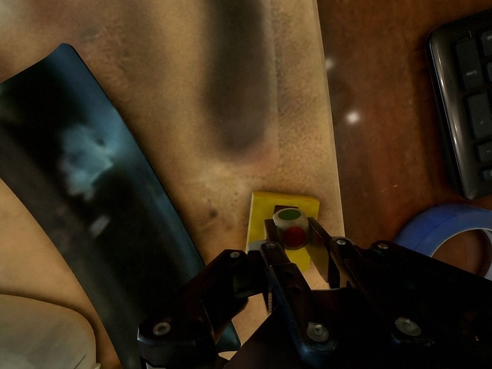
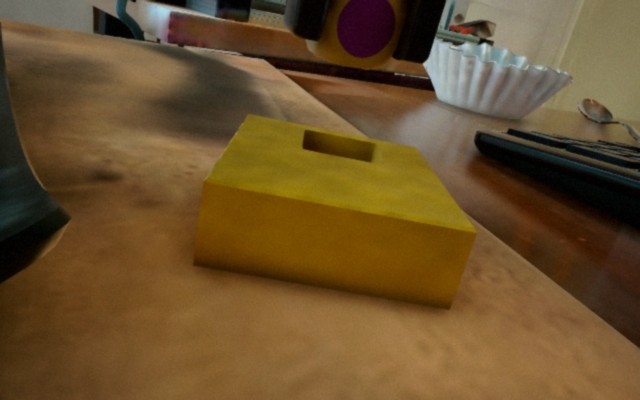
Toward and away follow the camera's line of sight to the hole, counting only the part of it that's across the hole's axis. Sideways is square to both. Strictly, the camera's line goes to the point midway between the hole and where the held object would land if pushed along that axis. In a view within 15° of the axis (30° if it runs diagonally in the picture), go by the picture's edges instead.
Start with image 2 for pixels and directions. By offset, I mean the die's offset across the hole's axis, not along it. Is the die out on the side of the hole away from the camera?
Yes
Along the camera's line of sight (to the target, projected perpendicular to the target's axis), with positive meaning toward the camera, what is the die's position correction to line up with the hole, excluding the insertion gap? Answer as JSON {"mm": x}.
{"mm": 6}
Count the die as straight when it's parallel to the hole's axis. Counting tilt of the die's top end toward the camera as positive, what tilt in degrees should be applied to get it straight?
-8°
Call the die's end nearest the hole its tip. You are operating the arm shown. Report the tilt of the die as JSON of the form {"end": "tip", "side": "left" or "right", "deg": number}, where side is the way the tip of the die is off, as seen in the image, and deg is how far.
{"end": "tip", "side": "left", "deg": 2}
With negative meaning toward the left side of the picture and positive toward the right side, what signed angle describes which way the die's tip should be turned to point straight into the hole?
+2°
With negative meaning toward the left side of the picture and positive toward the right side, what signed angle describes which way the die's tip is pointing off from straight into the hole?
-2°
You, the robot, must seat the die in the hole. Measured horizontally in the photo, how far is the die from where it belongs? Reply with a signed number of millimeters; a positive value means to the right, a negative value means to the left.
-5 mm
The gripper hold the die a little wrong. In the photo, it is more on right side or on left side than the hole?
Left side
